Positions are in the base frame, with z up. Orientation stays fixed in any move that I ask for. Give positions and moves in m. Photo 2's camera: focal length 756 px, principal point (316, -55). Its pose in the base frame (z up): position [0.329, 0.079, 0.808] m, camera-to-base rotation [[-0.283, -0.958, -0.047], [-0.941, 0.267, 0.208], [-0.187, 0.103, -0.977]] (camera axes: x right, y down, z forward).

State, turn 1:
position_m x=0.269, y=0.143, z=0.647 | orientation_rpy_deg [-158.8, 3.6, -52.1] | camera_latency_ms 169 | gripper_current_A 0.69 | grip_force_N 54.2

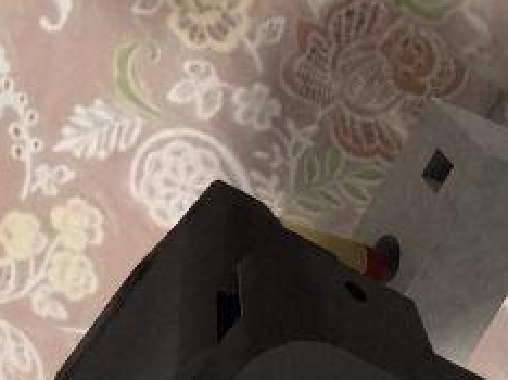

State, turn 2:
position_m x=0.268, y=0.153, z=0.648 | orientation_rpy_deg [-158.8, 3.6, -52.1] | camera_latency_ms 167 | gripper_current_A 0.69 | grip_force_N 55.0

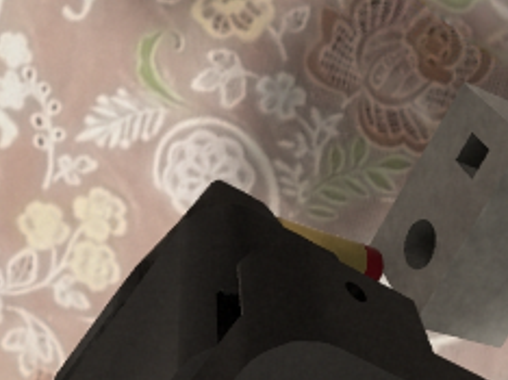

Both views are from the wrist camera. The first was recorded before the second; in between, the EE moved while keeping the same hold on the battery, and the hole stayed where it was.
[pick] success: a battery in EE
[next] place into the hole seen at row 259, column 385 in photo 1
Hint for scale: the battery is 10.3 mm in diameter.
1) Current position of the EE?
x=0.268, y=0.153, z=0.648
